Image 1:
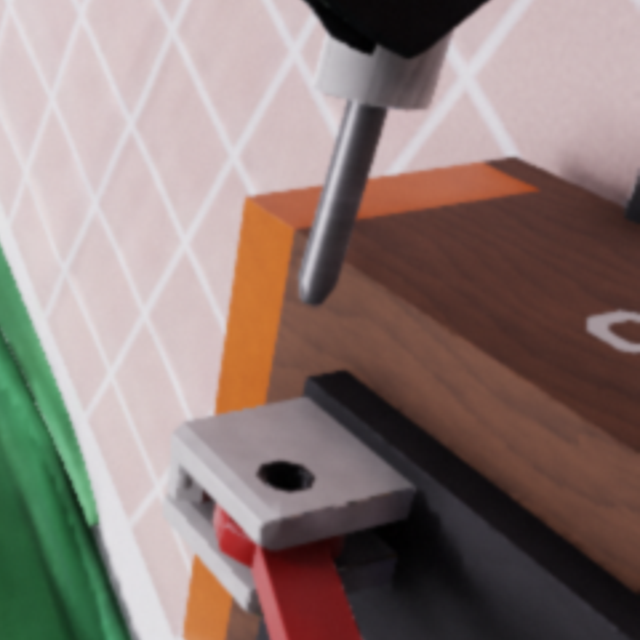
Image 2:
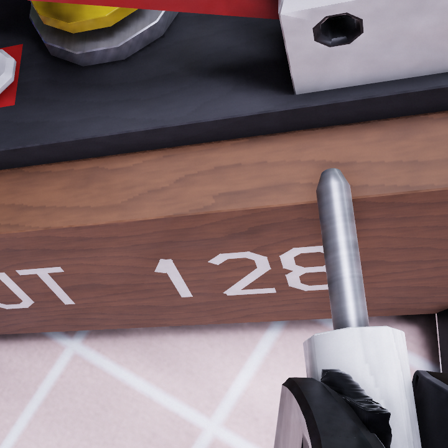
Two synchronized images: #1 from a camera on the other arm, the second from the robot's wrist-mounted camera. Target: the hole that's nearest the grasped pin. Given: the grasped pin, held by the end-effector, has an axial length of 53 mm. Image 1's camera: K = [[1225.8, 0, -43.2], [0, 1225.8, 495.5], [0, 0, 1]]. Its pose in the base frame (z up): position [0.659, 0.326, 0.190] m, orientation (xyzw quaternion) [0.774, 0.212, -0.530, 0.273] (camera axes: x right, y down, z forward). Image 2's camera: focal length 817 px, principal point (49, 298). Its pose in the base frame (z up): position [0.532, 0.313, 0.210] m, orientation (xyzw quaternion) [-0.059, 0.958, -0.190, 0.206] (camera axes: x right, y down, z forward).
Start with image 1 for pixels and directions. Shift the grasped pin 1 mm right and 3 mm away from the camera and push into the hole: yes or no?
No. Swing the grasped pin's rear end 5° left and 9° towards the camera, pivoting on its leading end. Then make that move, and slide it straight in.
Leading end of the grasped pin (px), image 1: (310, 303)
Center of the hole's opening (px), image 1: (285, 476)
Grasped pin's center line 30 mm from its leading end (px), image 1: (379, 64)
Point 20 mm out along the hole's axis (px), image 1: (308, 355)
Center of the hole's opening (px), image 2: (337, 30)
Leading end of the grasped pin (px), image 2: (330, 170)
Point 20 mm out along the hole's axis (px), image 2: (342, 129)
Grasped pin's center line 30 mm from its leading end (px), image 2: (355, 362)
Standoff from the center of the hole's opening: 29 mm
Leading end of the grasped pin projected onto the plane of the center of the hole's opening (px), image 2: (324, 21)
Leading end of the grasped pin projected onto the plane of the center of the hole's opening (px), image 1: (276, 487)
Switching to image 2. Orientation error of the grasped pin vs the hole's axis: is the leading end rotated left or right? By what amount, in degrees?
Left, 5°
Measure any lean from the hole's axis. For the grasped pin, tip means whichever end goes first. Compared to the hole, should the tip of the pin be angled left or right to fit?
Right.
